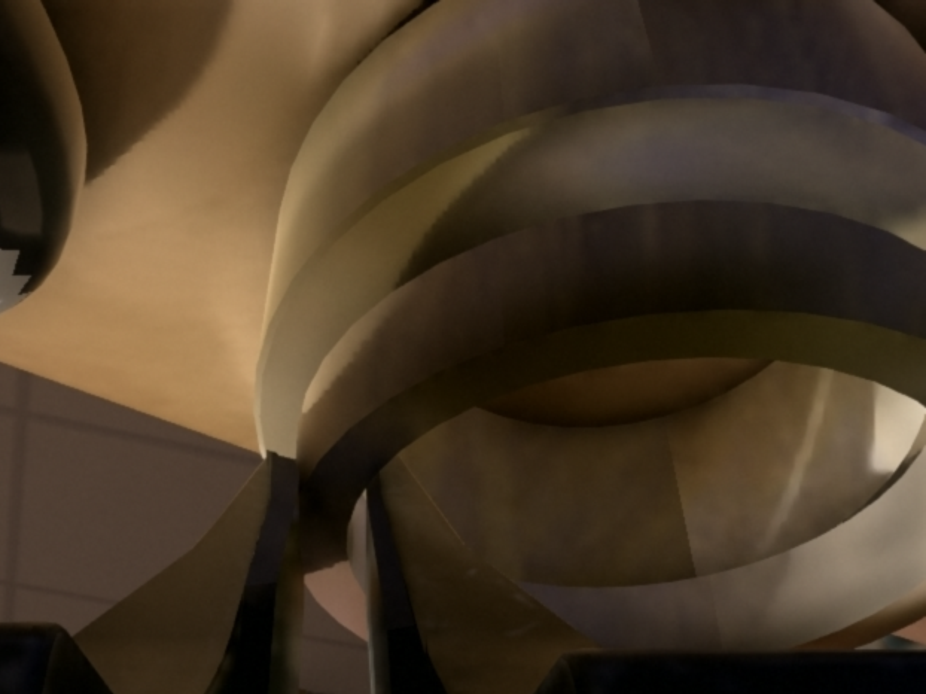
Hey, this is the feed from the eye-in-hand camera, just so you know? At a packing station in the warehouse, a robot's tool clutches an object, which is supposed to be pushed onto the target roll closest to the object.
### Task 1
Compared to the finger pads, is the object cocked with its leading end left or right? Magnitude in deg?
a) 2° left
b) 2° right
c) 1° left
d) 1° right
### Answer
b
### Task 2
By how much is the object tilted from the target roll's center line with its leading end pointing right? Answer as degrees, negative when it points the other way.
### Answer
1
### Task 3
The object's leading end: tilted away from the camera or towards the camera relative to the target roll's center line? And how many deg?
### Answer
towards, 7°
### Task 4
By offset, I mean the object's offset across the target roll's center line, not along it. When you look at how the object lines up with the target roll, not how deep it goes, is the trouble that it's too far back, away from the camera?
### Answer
No
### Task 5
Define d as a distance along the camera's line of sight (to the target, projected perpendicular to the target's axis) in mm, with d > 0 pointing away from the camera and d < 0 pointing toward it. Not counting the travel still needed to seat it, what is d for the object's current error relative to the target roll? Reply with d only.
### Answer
-5.5
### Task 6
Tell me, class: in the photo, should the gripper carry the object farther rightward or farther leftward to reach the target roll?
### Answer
It should carry it farther rightward.
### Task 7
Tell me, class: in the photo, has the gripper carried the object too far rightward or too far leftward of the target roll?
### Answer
It has carried it too far leftward.
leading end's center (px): (632, 453)
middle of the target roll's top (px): (635, 436)
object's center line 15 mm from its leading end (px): (646, 550)
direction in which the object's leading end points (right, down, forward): [0.02, -0.81, 0.59]
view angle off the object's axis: 56°
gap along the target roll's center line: 7.9 mm
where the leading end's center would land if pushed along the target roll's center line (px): (624, 410)
